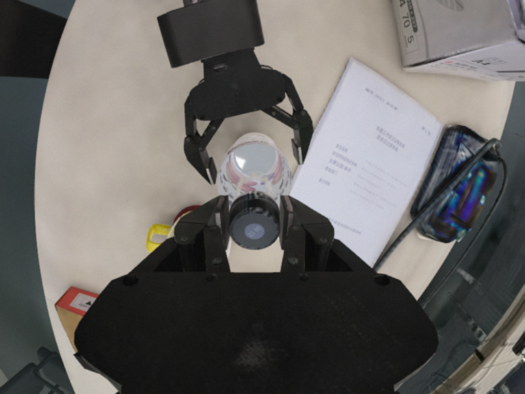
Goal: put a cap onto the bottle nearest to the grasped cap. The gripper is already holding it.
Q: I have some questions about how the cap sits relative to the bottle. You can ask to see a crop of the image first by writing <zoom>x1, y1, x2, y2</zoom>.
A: <zoom>190, 150, 290, 250</zoom>
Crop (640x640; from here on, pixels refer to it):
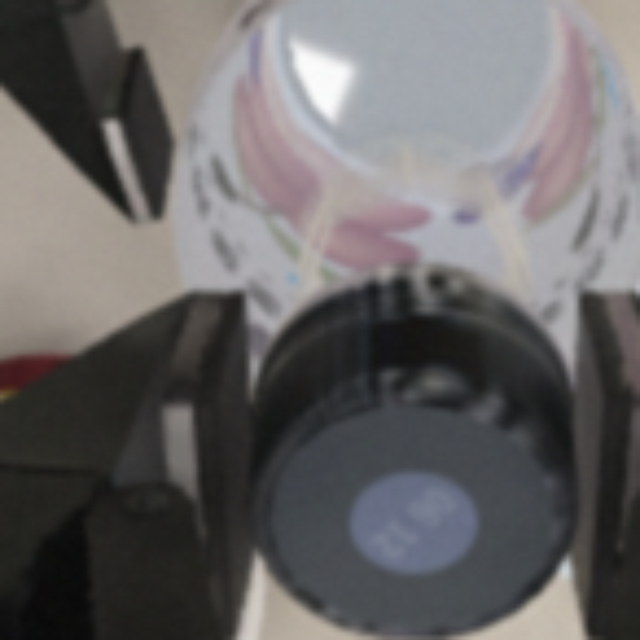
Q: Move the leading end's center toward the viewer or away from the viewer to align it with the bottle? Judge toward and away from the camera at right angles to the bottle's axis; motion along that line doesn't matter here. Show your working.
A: Leading end at (412, 400), bottle at (412, 296)
Gap along the axis ≈ 17.5 mm
Pushed straight on, it lands at (411, 341)
Its miss has a component of 44.3 px away from the viewer
Scale that way ≈ 8.62 px/mm
Offset = 44.3 / 8.62 = 5.1 mm
=> Toward
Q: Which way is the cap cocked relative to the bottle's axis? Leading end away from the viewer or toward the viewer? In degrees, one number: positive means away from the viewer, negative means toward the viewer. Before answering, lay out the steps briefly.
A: Leading end at (412, 400)
20 mm back along its center line: (412, 521)
If it were straight, that would be at (413, 484)
The difference has a component of 38.7 px away from the viewer
At about 10.11 px/mm, that's 38.7 / 10.11 = 3.8 mm
Its back end leans asin(3.8 / 20) = 11° that way, so its leading end points toward the viewer
=> -11
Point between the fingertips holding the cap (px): (412, 417)
